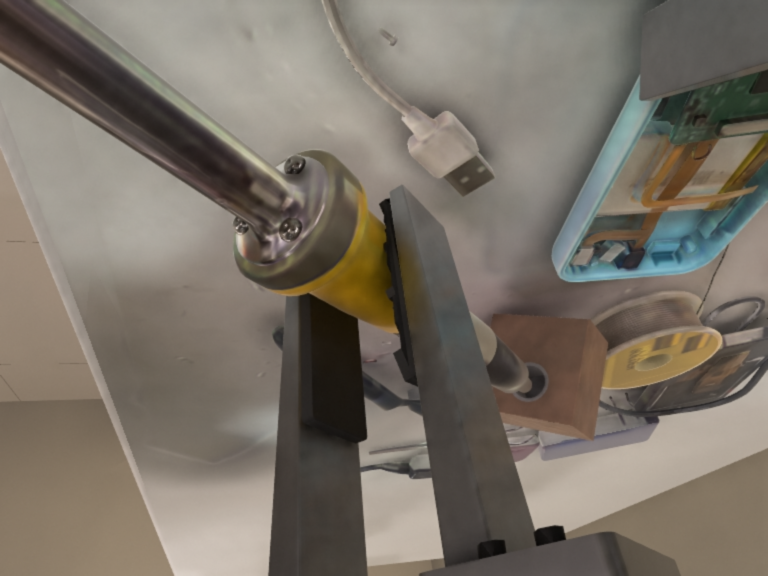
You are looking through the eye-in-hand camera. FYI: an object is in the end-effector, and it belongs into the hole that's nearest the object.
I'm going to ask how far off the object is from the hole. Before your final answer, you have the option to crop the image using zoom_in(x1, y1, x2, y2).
zoom_in(480, 340, 600, 460)
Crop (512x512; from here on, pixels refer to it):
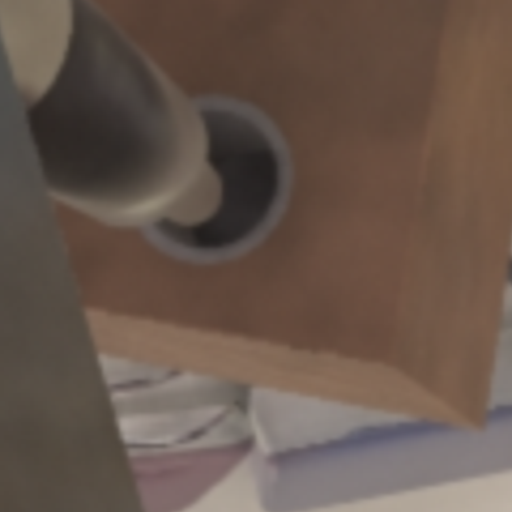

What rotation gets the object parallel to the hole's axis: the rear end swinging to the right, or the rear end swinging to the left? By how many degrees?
Right, 0.6°

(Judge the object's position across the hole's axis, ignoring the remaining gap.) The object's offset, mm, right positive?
4.1 mm

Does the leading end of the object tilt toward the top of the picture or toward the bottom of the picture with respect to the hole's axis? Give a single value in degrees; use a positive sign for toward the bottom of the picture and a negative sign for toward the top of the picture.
-0.1

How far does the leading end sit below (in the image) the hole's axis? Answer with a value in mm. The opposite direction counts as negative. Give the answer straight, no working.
7.3

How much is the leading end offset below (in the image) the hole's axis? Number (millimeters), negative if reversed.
7.3
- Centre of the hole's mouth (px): (207, 178)
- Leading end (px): (190, 192)
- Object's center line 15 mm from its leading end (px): (123, 144)
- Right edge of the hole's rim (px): (277, 164)
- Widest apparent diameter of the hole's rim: 143 px
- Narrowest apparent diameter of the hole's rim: 134 px
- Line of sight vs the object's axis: 26.5°
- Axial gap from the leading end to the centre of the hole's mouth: 17.7 mm
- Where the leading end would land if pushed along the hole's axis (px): (258, 242)
